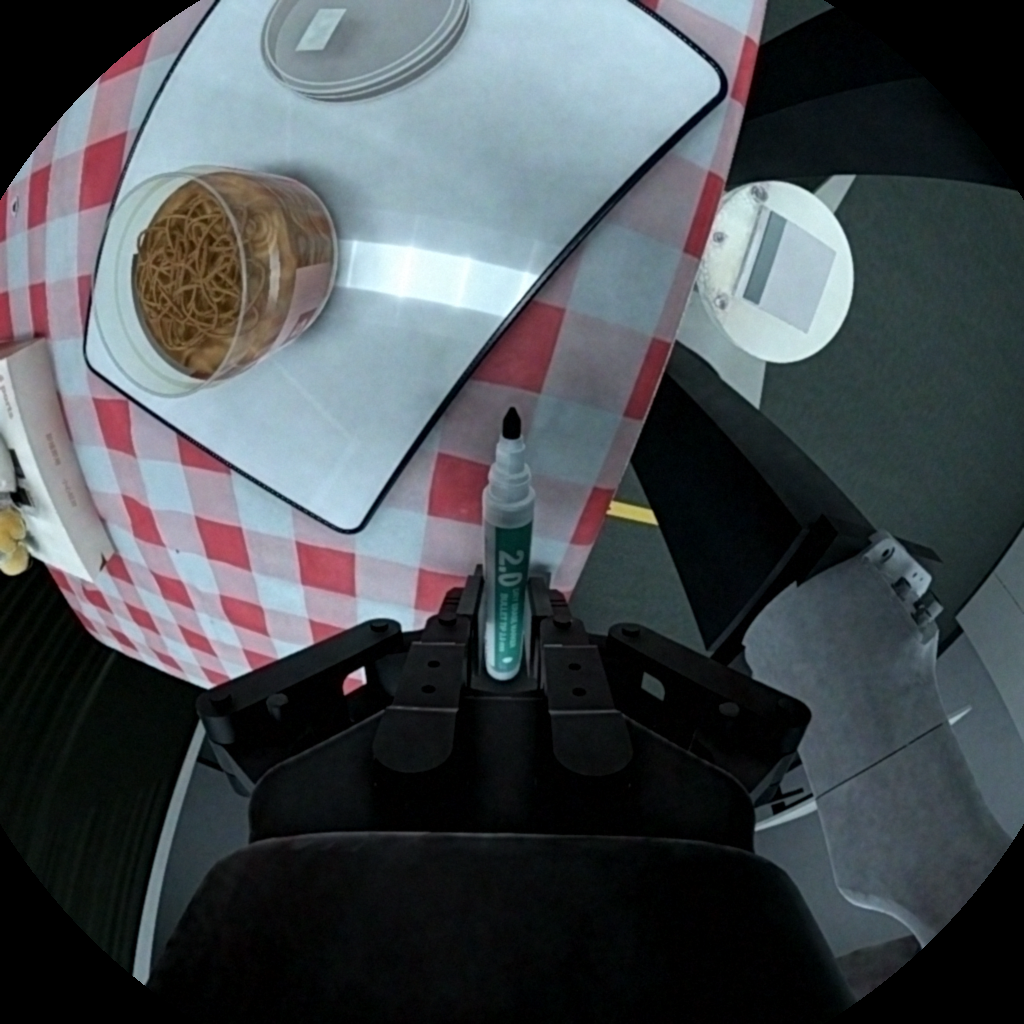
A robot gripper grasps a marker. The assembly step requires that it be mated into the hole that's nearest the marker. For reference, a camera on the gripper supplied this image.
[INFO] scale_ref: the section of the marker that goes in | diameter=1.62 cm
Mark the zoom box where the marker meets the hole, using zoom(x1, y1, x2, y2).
zoom(380, 580, 540, 740)
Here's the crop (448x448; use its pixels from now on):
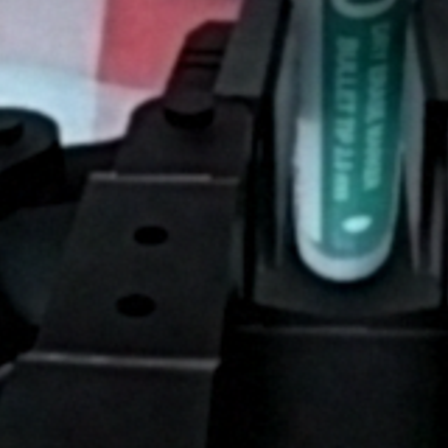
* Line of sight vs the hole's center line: 32 degrees
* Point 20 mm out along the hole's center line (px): (336, 162)
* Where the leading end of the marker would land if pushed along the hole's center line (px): (343, 251)
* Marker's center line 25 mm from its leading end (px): (347, 159)
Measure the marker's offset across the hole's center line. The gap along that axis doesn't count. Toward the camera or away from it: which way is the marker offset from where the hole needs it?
Toward
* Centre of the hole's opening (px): (334, 228)
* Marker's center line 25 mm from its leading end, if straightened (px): (347, 160)
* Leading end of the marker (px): (344, 244)
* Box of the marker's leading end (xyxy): [298, 207, 389, 283]
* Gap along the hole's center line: 2.4 mm
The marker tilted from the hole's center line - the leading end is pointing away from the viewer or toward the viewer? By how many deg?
0 degrees
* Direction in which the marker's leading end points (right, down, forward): [-0.03, 0.80, 0.60]
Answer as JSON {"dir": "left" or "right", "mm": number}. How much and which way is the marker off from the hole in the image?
{"dir": "right", "mm": 1.7}
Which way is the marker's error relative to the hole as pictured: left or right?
Right
